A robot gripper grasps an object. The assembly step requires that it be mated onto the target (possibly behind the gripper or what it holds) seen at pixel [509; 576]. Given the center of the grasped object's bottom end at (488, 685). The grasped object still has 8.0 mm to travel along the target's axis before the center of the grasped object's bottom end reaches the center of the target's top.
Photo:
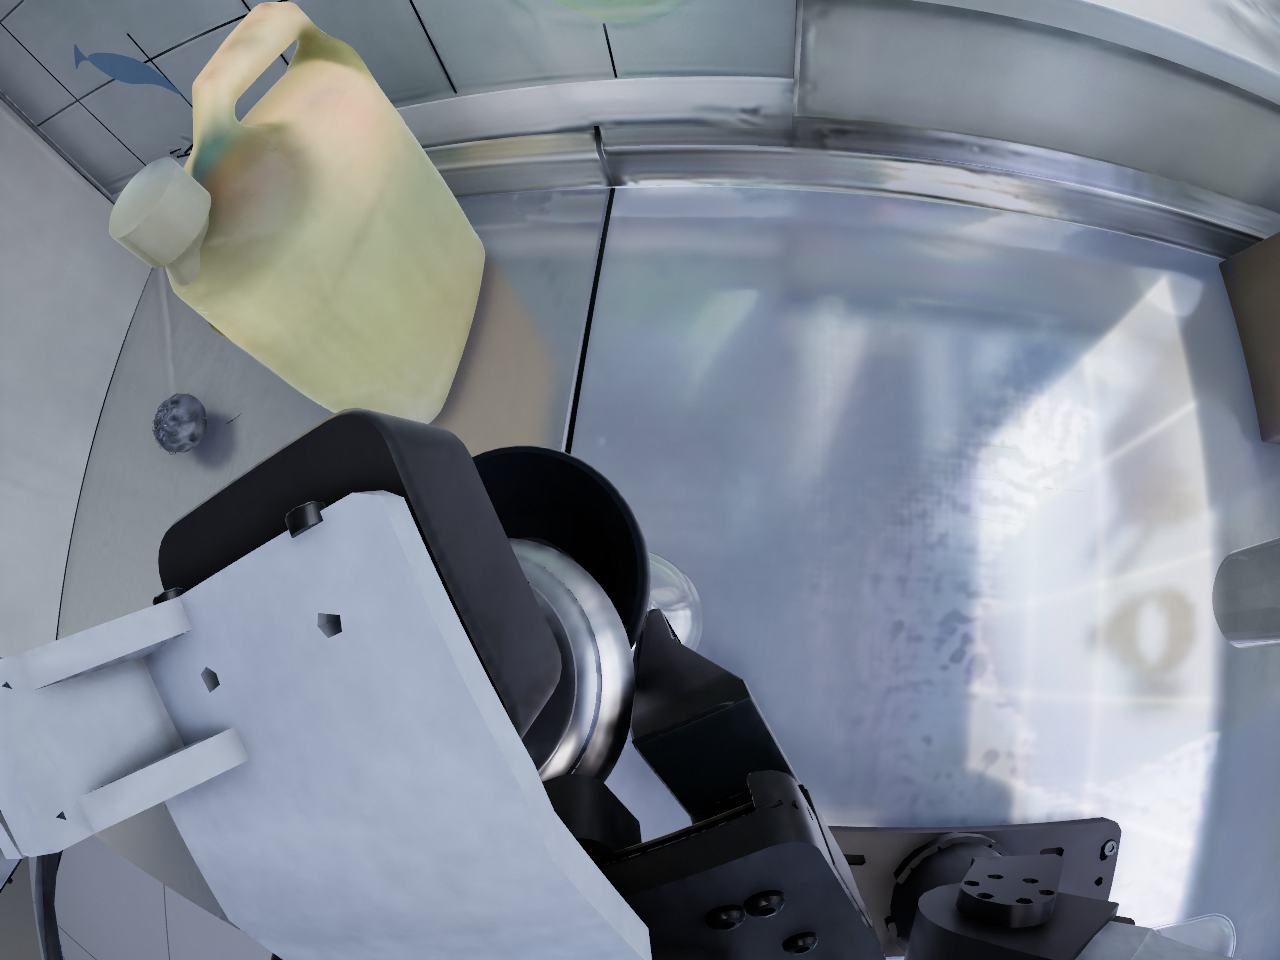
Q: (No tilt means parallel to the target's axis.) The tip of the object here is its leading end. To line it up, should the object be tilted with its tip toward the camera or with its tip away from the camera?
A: Tilt it 8.1° with its tip away from the camera.
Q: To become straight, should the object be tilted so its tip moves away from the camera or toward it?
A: It should be tilted so its tip moves away from the camera.
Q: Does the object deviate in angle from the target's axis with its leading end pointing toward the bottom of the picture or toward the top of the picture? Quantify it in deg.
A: Down, 5.8°
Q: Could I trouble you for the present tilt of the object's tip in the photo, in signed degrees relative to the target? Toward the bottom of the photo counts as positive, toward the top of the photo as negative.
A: +5.8°
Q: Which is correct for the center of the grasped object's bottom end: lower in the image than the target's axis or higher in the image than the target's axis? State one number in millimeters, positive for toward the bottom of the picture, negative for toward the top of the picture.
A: +23.9
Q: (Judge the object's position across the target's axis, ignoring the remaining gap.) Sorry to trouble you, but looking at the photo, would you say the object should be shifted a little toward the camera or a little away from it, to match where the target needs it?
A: away
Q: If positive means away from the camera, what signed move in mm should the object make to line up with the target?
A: +1.2 mm
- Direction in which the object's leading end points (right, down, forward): [0.28, 0.37, 0.89]
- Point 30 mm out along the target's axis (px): (450, 555)
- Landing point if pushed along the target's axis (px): (502, 684)
